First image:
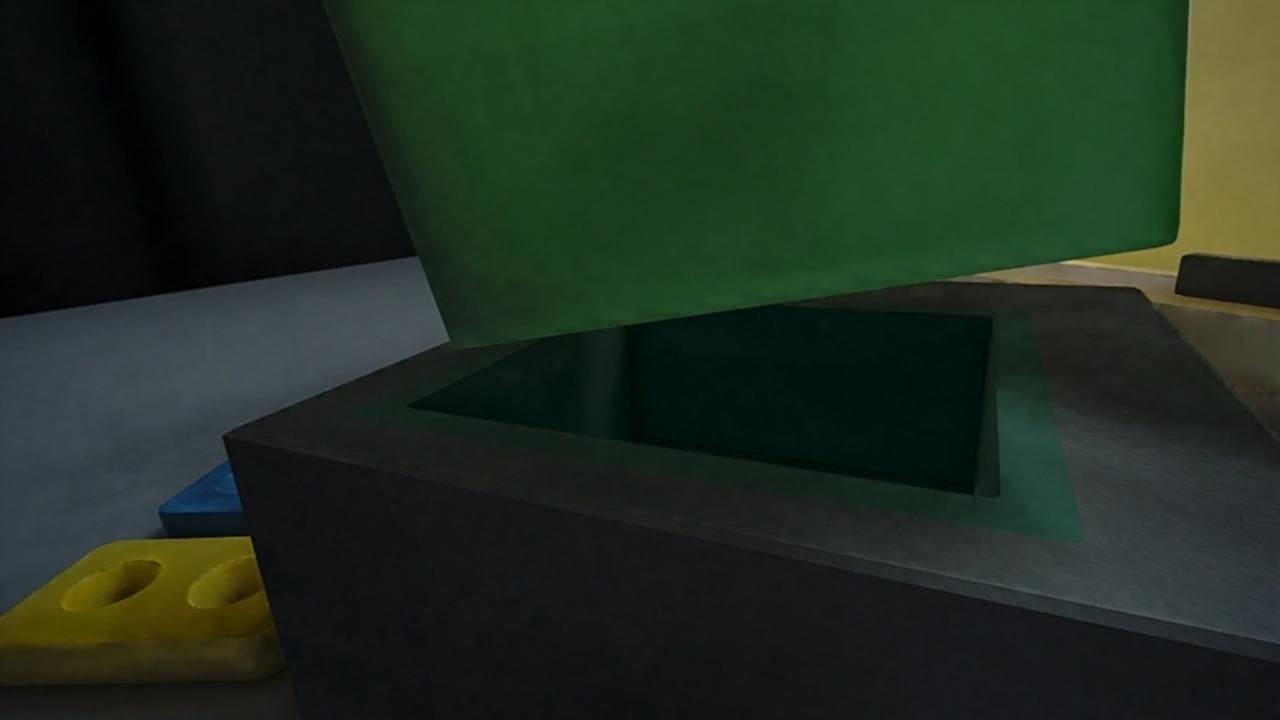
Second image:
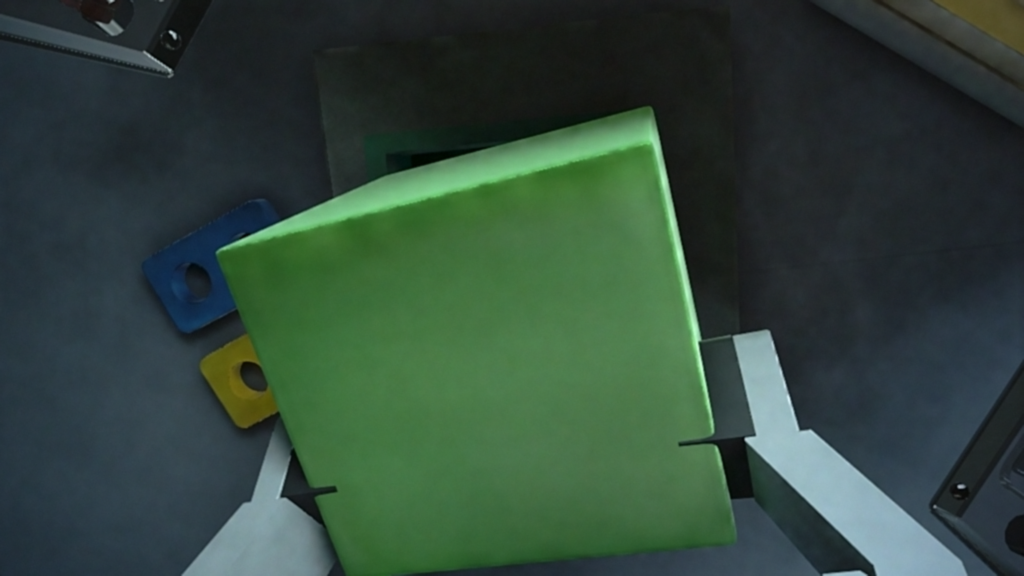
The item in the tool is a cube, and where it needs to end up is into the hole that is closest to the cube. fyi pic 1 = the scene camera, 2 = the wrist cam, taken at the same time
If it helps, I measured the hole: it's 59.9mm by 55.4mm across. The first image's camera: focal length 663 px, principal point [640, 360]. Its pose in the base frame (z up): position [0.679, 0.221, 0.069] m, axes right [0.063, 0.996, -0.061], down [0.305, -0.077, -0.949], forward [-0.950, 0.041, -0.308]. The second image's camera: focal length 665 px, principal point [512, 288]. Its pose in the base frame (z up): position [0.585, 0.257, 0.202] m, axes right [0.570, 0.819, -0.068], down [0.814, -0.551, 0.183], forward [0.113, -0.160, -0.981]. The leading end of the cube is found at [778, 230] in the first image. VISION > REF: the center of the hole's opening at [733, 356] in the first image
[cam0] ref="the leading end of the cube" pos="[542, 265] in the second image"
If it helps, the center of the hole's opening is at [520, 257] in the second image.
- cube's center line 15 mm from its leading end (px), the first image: [755, 97]
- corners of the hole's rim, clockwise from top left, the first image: [402, 407], [625, 298], [992, 315], [1001, 499]
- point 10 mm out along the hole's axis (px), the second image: [517, 263]
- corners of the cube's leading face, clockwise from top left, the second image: [382, 176], [651, 104], [704, 355], [453, 396]
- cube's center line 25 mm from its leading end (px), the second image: [522, 304]
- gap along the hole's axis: 16 mm
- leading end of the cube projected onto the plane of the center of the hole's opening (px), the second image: [544, 255]
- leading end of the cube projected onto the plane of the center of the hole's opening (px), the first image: [778, 359]
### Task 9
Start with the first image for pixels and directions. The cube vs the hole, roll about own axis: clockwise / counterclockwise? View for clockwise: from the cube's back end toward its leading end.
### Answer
counterclockwise
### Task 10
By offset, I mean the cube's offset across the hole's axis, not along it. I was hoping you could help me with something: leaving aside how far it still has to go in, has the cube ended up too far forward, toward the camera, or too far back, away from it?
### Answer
forward
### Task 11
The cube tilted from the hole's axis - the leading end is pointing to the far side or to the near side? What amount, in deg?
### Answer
5° to the far side
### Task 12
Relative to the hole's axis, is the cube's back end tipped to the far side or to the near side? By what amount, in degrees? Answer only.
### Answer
5° to the near side
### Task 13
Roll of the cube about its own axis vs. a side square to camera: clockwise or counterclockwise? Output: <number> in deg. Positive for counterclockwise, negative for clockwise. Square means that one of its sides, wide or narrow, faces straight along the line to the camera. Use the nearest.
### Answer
-7
